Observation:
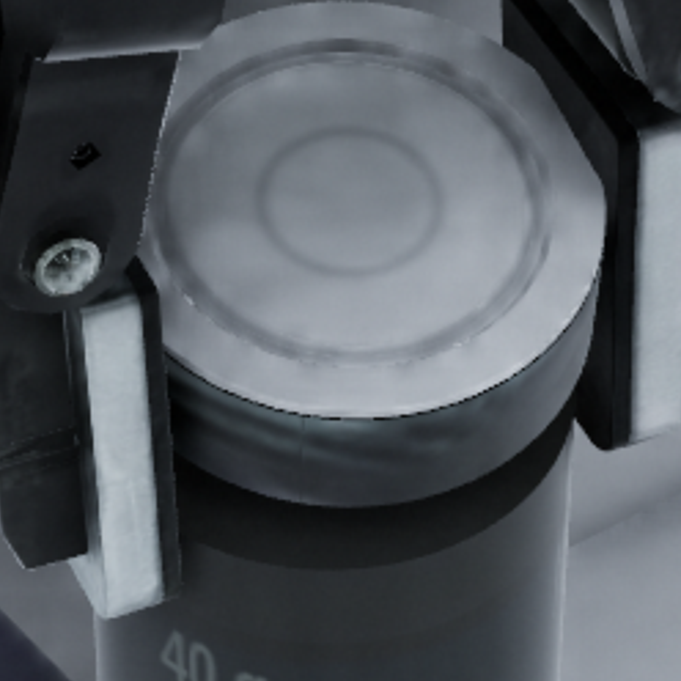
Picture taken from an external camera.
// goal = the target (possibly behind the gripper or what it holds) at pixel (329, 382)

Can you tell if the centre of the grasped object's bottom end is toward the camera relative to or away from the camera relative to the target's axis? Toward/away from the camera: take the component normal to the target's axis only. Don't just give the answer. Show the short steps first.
Lower end at (342, 297), target at (329, 382)
Gap along the axis ≈ 8.6 mm
Pushed straight on, it lands at (342, 371)
Its miss has a component of 11.6 px away from the camera
Scale that way ≈ 9.03 px/mm
Offset = 11.6 / 9.03 = 1.3 mm
Final answer: Away
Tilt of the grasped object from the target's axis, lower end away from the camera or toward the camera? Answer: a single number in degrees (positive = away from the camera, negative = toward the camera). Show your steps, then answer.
If it were straight, the grasped object would be seen about 44° from end-on
It's seen about 36° from end-on
Its upper end leans 44 - 36 = 8° toward the camera, so its lower end points away from the camera
Final answer: 8
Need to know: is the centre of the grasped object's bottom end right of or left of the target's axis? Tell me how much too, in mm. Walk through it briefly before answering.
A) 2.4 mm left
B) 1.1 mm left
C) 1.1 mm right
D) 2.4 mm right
Lower end at (342, 297), target at (329, 382)
Gap along the axis ≈ 8.6 mm
Pushed straight on, it lands at (342, 371)
Its miss has a component of 13.0 px right
Scale that way ≈ 12.33 px/mm
Offset = 13.0 / 12.33 = 1.1 mm
Final answer: C
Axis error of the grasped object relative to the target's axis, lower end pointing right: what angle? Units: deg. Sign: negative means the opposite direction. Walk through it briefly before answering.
Lower end at (342, 297)
10 mm back along its center line: (348, 222)
If it were straight, that would be at (343, 209)
The difference has a component of 4.7 px right
At about 12.77 px/mm, that's 4.7 / 12.77 = 0.4 mm
Its upper end leans asin(0.4 / 10) = 2° that way, so its lower end points left
Final answer: -2
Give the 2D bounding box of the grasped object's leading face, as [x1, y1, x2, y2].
[93, 101, 592, 505]
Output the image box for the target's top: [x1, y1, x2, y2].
[83, 208, 574, 568]
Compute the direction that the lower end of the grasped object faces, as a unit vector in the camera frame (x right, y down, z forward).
[-0.05, 0.55, 0.83]
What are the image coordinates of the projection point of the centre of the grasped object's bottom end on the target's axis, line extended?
(329, 309)
